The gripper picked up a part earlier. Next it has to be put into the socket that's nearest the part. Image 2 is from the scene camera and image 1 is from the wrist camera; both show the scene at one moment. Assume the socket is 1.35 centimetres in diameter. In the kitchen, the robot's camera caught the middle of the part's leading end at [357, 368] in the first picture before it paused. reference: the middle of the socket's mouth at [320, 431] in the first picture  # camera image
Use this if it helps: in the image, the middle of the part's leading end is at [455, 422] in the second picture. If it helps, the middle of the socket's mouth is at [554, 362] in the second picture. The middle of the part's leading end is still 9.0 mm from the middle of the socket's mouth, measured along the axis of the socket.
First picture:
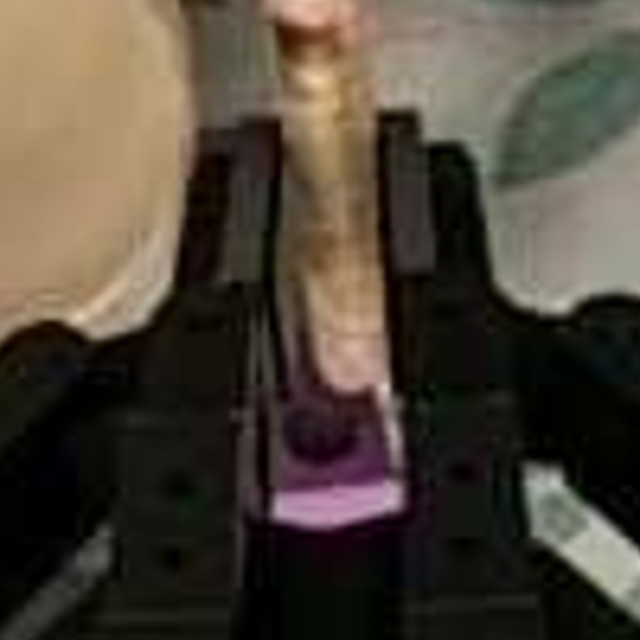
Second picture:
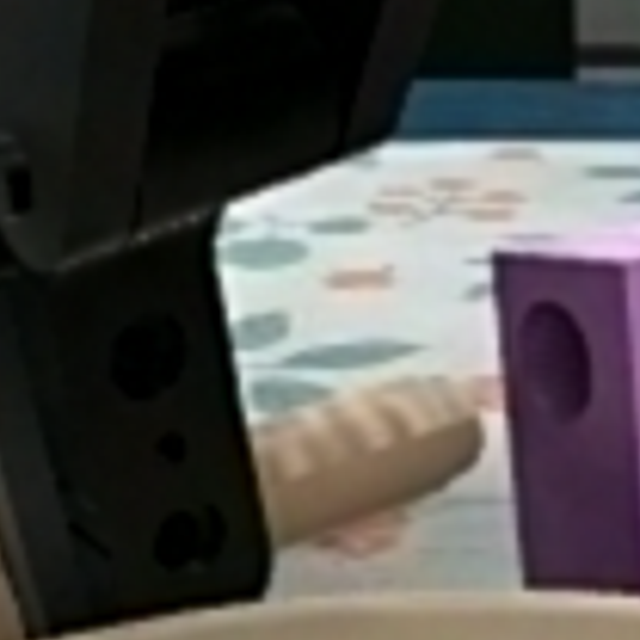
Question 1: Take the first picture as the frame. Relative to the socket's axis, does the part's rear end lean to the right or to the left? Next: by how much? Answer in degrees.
10° left
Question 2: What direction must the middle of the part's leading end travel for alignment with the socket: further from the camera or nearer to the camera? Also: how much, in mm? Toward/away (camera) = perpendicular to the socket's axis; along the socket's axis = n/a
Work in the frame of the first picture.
7.4 mm nearer
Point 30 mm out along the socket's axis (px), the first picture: [337, 320]
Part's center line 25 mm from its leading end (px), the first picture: [345, 270]
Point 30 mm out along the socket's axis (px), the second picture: [296, 418]
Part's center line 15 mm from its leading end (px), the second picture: [343, 460]
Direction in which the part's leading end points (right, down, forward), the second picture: [0.70, -0.19, 0.69]
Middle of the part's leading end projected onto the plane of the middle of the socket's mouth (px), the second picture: [525, 406]
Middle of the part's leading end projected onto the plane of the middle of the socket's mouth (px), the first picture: [351, 399]
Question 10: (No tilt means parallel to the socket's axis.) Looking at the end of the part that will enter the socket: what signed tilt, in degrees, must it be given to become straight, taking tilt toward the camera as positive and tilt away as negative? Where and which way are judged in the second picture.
9°
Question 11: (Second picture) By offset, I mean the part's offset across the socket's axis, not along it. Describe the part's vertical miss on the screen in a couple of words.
Too far down
